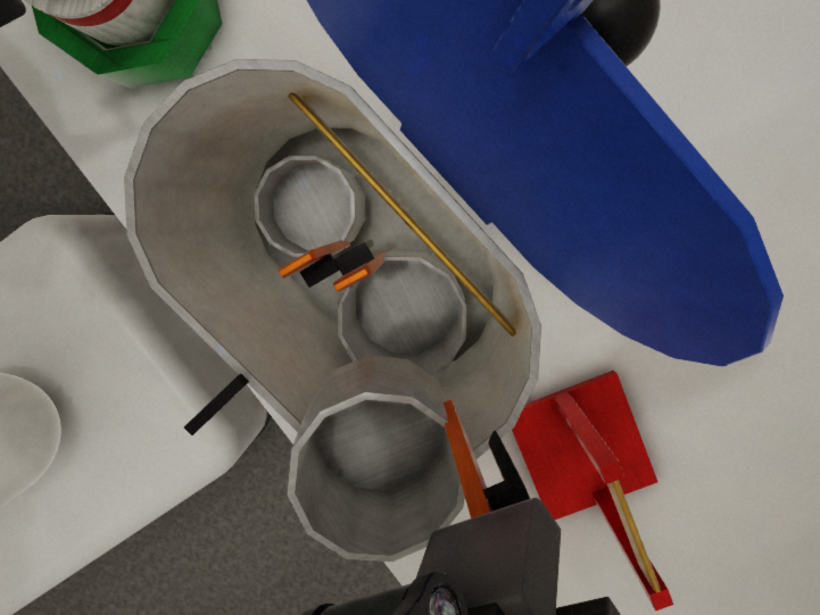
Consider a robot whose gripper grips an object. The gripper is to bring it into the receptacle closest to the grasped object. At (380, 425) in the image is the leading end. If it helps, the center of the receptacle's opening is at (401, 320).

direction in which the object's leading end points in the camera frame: [-0.07, -0.14, 0.99]
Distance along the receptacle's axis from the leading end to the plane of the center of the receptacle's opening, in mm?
Can't tell exactly from nearly end-on: roughly 53 to 78 mm. A look from the side would settle it.
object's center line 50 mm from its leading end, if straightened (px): (358, 511)
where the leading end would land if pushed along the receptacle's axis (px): (395, 364)
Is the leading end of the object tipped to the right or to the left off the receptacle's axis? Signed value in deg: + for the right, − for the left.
-5
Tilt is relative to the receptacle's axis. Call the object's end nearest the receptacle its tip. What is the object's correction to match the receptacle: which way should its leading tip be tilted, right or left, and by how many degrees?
Right, 5 degrees
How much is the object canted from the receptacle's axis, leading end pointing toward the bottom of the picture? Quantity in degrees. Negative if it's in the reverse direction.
1
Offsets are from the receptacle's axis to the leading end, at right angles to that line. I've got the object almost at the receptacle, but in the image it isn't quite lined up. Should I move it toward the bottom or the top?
top
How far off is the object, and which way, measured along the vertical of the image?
20.2 mm toward the bottom
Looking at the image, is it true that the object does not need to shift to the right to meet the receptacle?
No
